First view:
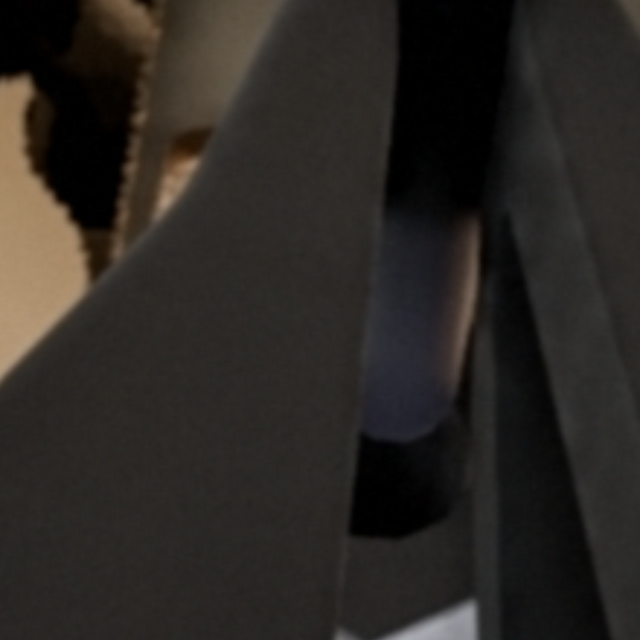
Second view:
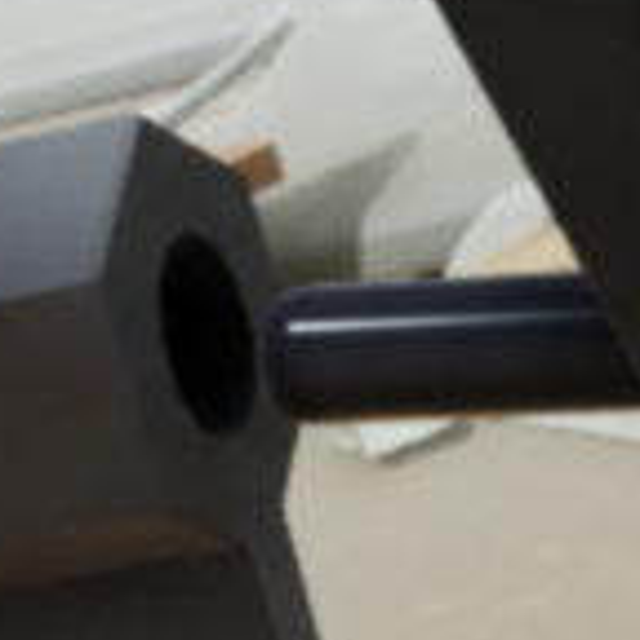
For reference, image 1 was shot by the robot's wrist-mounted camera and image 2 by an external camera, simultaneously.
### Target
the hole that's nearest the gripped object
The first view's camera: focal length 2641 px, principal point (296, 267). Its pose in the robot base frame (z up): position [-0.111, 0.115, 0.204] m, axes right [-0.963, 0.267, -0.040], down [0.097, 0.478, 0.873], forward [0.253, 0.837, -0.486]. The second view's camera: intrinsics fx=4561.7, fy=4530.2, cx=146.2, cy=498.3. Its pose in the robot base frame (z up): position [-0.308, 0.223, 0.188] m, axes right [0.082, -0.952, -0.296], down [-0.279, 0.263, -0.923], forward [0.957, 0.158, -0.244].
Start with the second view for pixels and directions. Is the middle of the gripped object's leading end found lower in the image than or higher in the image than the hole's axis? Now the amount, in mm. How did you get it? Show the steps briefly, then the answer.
Leading end at (277, 357), hole at (208, 336)
Gap along the axis ≈ 3.7 mm
Pushed straight in, it lands at (215, 370)
Its miss has a component of 34.8 px down in the image
Scale that way ≈ 18.7 px/mm
Offset = 34.8 / 18.7 = 1.9 mm
=> Lower, 1.9 mm

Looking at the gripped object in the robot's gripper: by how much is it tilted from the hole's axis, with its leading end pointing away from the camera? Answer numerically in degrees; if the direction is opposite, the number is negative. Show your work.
If it were straight, the gripped object would be seen about 66° from end-on
It's seen about 67° from end-on
Its tail end leans 67 - 66 = 1° farther from the camera, so its leading end points closer to the camera
=> -1

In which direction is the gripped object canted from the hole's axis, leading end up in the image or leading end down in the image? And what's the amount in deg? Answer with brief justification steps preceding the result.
Leading end at (277, 357)
10 mm back along its center line: (455, 348)
If it were straight, that would be at (450, 322)
The difference has a component of 26.5 px down in the image
At about 19.15 px/mm, that's 26.5 / 19.15 = 1.4 mm
Its tail end leans asin(1.4 / 10) = 8° that way, so its leading end points up in the image
=> Up, 8 deg
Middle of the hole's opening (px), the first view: (380, 453)
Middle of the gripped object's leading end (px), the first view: (391, 400)
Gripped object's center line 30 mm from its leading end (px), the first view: (438, 69)
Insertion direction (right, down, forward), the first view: [-0.03, 0.49, 0.87]
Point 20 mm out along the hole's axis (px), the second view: (556, 264)
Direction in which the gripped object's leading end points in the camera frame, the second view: [-0.91, 0.03, 0.41]
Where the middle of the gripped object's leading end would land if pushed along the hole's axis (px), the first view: (387, 427)

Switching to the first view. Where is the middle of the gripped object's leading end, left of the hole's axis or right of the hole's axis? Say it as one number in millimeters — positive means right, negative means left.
0.3

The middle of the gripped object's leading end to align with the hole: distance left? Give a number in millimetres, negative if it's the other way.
0.3
